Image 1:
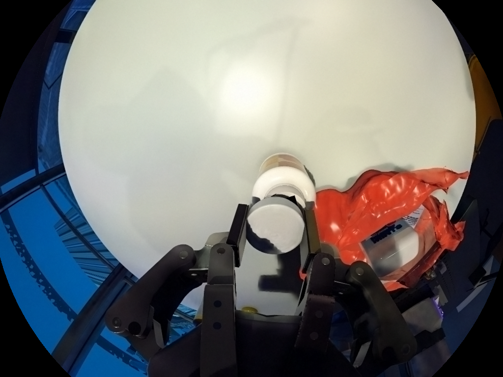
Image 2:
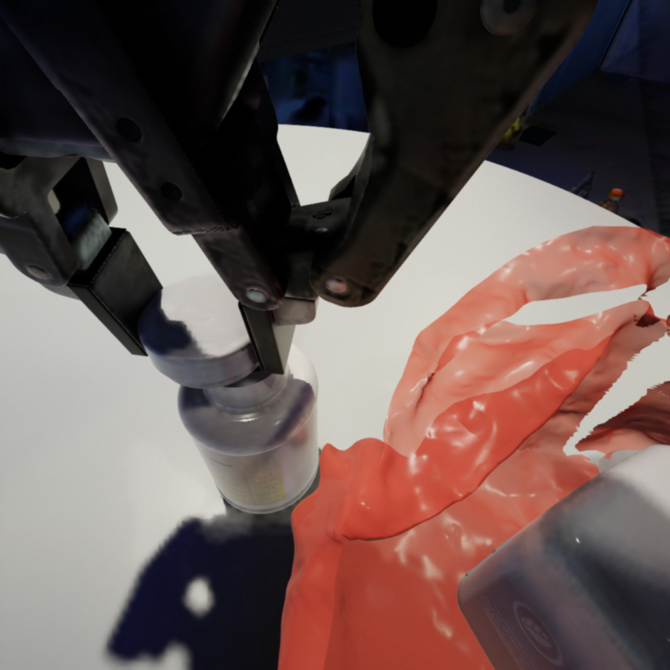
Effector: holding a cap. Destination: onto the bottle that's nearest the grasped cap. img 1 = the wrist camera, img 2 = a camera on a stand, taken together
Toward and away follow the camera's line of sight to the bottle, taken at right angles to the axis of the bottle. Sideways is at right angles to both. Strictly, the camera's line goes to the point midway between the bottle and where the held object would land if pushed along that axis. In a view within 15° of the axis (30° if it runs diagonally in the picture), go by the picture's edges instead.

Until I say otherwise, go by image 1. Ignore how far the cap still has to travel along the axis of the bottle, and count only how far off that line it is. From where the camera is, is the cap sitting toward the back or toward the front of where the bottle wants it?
back
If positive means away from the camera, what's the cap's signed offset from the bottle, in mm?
+3.0 mm
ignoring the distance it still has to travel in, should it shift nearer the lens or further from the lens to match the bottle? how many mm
nearer the lens, 3.0 mm
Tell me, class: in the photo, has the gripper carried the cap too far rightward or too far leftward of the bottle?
It has carried it too far leftward.
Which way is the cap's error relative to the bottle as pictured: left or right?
Left
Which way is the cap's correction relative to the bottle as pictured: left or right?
Right
